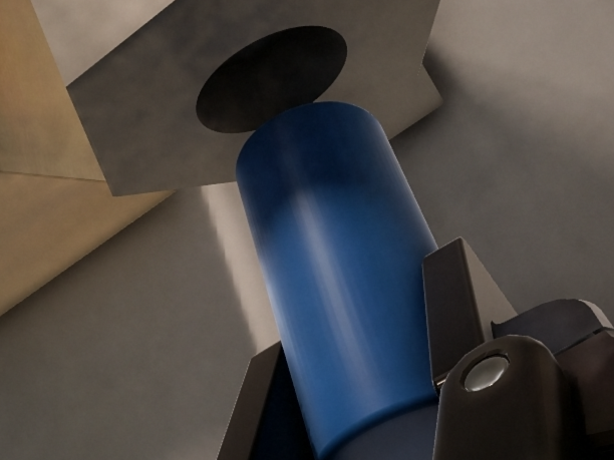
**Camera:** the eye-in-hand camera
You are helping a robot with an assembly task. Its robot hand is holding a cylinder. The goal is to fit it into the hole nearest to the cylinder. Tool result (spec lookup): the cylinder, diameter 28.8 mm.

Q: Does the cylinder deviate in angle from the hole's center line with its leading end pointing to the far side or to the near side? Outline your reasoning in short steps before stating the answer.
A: If it were straight, the cylinder would be seen about 66° from end-on
It's seen about 49° from end-on
Its tail end leans 66 - 49 = 17° to the near side, so its leading end points to the far side
Final answer: far side
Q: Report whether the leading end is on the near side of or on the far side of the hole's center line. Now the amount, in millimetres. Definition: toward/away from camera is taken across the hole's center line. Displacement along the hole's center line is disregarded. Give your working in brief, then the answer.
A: Leading end at (309, 155), hole at (273, 83)
Gap along the axis ≈ 13.4 mm
Pushed straight in, it lands at (279, 99)
Its miss has a component of 17.7 px to the far side
Scale that way ≈ 2.57 px/mm
Offset = 17.7 / 2.57 = 6.9 mm
Final answer: far side, 6.9 mm
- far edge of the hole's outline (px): (290, 116)
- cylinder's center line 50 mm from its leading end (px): (399, 398)
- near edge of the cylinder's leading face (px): (286, 106)
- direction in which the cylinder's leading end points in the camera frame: [-0.25, -0.73, 0.64]
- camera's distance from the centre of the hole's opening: 14.8 cm
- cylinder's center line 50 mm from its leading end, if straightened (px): (442, 404)
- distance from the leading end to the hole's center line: 6.9 mm
